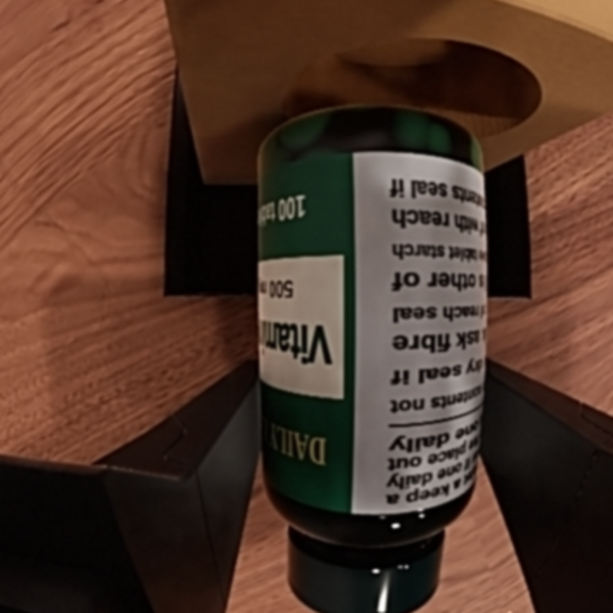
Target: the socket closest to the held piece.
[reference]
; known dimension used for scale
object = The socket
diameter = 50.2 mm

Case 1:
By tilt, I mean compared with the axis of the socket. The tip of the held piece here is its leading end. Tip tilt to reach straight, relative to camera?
2° away from the camera.
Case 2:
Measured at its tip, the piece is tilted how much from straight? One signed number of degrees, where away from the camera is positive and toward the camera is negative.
-2°
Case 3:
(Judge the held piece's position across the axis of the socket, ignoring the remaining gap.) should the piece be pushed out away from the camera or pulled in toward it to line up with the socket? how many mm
pulled in toward the camera, 15.2 mm
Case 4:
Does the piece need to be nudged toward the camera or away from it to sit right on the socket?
Toward it
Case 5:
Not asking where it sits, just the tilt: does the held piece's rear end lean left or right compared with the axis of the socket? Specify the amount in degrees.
0 deg
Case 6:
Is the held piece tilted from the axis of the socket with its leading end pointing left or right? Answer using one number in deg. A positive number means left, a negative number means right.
0
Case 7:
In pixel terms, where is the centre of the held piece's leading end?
(369, 137)
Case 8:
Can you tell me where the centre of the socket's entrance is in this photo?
(412, 106)
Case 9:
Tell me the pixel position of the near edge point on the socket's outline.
(415, 38)
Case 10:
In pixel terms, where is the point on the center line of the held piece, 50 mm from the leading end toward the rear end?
(372, 362)
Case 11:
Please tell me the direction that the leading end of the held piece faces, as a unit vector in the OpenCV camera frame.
[-0.01, -1.00, -0.06]
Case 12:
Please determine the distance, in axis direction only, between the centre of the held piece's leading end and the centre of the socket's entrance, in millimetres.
0.8 mm
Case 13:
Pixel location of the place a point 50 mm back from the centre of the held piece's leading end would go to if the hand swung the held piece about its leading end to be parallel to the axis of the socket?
(372, 363)
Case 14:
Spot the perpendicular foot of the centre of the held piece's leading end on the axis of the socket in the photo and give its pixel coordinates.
(412, 110)
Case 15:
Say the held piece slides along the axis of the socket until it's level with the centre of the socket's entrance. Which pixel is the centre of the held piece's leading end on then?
(369, 134)
